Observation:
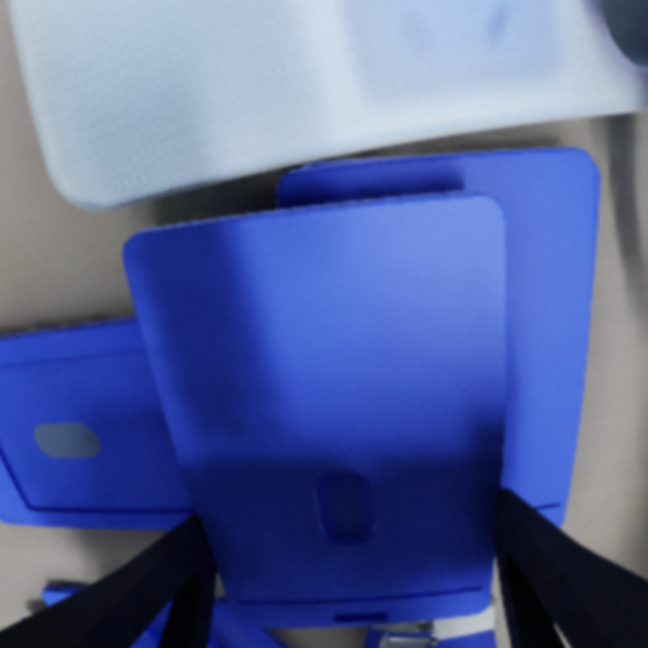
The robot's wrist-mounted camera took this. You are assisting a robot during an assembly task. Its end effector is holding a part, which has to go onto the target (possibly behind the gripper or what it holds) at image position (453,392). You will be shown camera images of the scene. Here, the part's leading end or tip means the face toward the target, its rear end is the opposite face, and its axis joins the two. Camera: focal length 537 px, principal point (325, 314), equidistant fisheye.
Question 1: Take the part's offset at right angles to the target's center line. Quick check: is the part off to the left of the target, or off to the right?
It's off to the left.

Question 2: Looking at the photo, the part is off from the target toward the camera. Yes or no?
No
